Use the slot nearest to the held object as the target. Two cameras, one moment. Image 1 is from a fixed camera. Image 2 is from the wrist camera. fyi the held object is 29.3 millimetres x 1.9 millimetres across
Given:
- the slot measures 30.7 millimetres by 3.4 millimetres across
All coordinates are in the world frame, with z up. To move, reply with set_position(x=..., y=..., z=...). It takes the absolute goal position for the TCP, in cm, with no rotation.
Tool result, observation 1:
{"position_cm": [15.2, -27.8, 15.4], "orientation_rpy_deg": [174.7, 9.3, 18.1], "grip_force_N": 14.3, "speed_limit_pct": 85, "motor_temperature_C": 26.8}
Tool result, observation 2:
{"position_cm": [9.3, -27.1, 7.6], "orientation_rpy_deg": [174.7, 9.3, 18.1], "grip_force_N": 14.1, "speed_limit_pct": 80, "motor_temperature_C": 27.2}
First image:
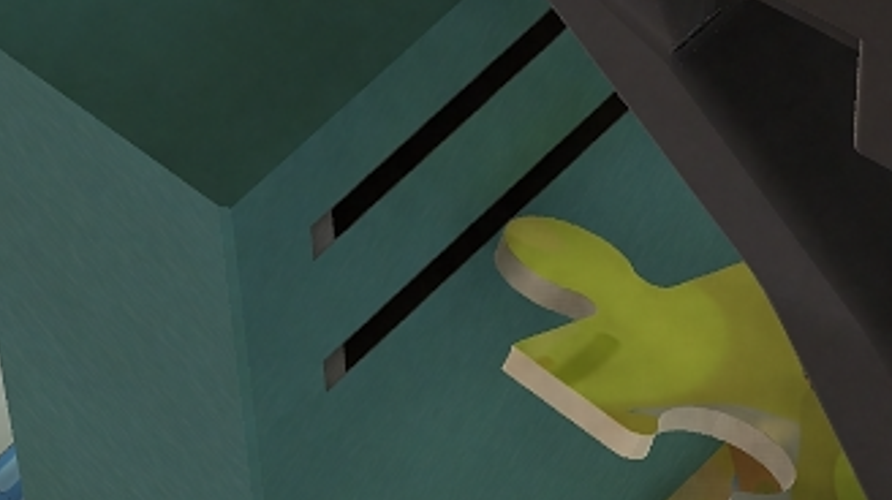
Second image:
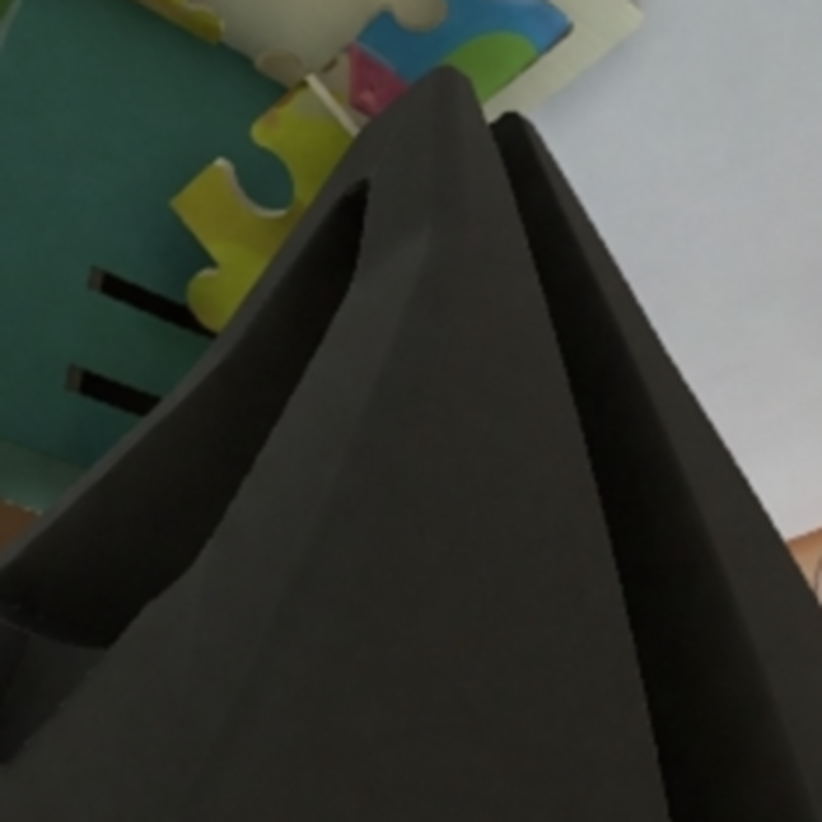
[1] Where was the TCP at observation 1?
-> [15.2, -27.8, 15.4]
